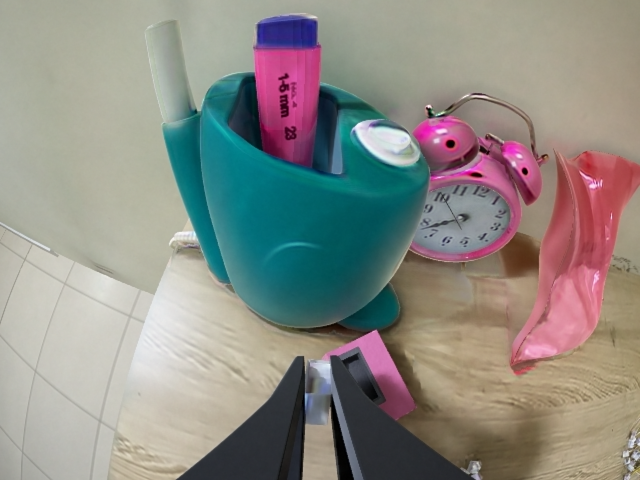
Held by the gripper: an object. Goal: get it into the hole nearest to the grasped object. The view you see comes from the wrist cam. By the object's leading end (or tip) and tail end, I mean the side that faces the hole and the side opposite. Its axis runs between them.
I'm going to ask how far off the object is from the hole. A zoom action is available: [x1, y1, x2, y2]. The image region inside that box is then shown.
[180, 260, 380, 460]
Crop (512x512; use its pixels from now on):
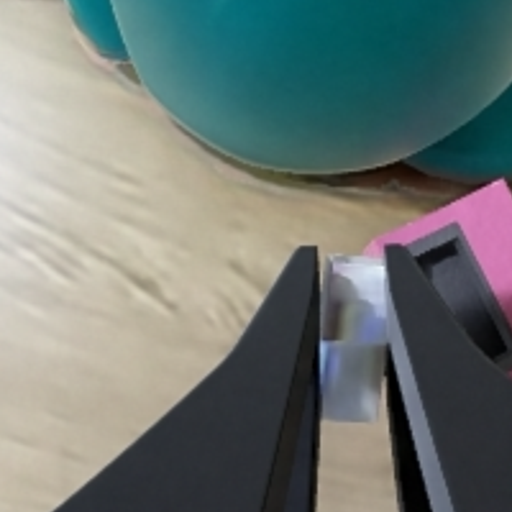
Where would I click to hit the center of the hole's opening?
(463, 306)
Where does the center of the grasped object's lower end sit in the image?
(347, 333)
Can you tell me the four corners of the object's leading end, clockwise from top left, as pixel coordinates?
(325, 253), (389, 258), (369, 406), (306, 403)
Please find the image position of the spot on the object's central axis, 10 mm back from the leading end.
(358, 353)
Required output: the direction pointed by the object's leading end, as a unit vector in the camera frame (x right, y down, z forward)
[-0.16, 0.22, 0.96]
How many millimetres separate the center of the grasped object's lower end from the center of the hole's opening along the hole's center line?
Hard to tell when looking along the axis: probably 20 to 36 mm. A side view would help.
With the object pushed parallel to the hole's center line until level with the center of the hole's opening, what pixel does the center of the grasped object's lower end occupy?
(339, 330)
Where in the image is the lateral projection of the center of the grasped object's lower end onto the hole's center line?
(498, 302)
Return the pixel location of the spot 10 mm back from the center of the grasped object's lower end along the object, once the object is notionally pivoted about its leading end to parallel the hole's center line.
(351, 334)
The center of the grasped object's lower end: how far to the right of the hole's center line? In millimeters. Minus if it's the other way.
-24
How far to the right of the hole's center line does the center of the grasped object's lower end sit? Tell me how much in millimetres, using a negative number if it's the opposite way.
-24
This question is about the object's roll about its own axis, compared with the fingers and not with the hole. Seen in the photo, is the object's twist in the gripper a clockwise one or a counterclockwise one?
It's a clockwise twist.
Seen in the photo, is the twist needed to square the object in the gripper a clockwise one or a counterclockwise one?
It's a counterclockwise twist.
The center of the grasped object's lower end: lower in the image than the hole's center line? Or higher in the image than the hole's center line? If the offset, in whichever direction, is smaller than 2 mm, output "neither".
Lower
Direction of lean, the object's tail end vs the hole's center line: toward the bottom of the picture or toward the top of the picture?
Down
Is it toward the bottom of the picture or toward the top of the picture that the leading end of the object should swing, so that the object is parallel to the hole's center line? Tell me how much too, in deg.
17° down
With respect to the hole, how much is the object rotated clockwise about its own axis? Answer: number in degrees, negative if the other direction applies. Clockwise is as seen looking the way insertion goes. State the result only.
+30
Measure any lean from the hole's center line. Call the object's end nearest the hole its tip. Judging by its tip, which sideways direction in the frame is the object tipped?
Left
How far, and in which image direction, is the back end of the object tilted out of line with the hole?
5° to the right
